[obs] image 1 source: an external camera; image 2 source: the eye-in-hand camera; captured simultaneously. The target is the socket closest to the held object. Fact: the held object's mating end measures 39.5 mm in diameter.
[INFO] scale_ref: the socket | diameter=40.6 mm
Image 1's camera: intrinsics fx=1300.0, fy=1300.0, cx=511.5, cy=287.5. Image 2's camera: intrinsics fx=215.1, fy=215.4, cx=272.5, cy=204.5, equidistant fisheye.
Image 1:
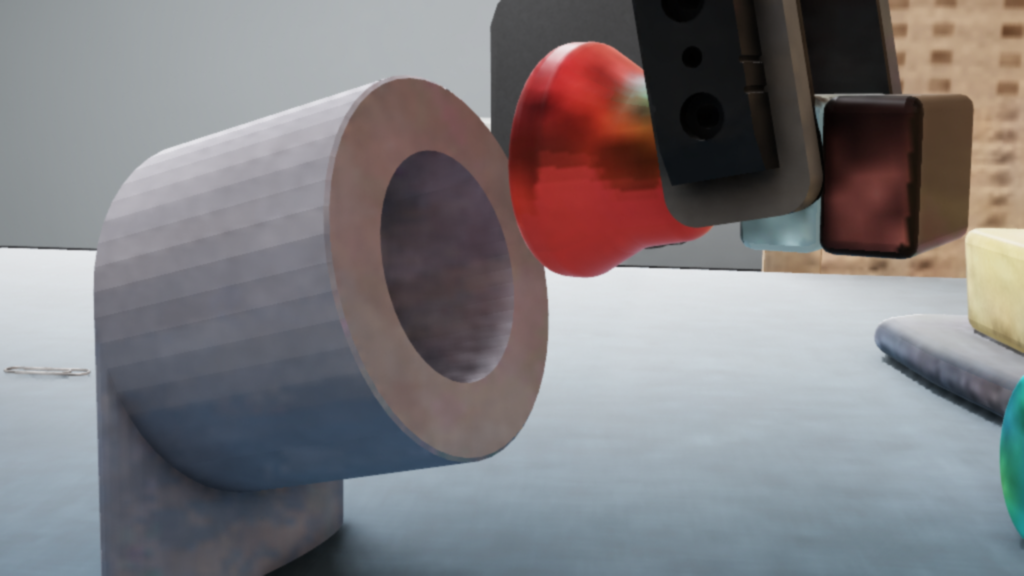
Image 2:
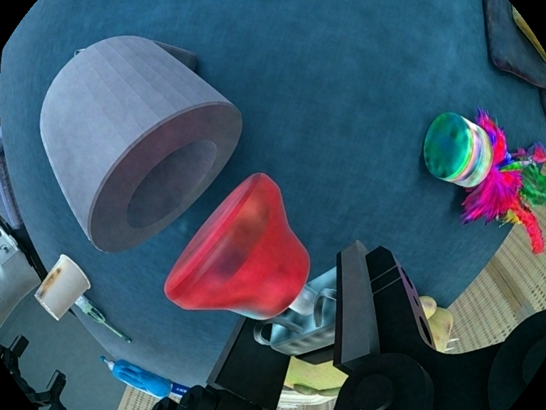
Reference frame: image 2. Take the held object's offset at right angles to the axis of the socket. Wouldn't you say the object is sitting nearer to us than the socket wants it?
Yes
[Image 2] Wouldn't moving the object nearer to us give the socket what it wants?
No
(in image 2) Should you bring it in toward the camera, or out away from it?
Out away from it
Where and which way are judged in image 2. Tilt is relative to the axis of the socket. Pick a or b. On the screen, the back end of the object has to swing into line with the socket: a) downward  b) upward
a
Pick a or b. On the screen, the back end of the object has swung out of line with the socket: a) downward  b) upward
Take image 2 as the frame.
b
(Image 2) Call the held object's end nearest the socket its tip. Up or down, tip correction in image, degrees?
Up 6°
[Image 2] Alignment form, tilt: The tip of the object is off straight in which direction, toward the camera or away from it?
The tip is off straight by 14° toward the camera.
